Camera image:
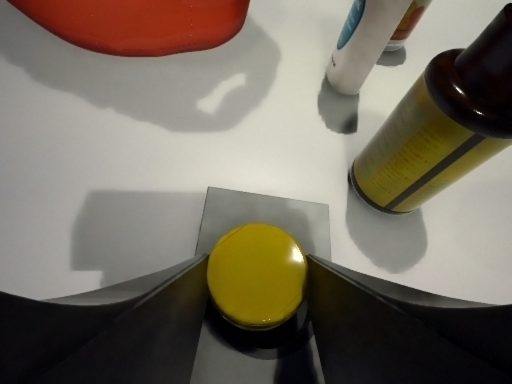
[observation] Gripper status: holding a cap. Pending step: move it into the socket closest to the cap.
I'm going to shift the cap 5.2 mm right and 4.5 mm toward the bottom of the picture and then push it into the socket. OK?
Not yet. Swing the cap's back end 8° right and 2° toward the bottom of the picture, pivoting on its leading end. Then make that move, and slide it straight in.
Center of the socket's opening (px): (267, 292)
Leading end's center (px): (256, 279)
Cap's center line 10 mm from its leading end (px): (257, 272)
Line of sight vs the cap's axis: 15°
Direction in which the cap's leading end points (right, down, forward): [-0.03, 0.53, 0.85]
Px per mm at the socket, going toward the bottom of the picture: 2.4
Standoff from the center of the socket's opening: 4.0 mm
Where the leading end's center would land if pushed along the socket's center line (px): (255, 281)
